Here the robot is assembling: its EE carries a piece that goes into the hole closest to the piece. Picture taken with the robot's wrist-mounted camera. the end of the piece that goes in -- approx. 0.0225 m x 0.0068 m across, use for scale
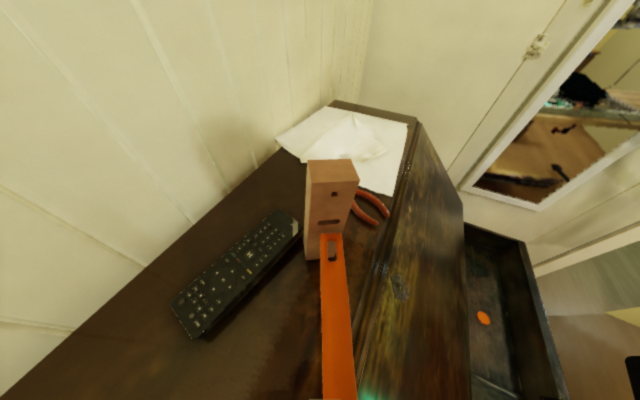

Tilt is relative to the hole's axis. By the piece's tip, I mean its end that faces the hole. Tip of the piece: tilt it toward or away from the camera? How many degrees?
Toward, 7°
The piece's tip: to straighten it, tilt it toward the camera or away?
Toward, by 7°.
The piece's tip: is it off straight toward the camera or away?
Away, by 7°.
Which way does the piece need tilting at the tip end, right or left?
Left
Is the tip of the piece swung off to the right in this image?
Yes.
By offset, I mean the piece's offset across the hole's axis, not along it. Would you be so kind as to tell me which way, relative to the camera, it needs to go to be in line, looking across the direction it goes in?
Toward the camera
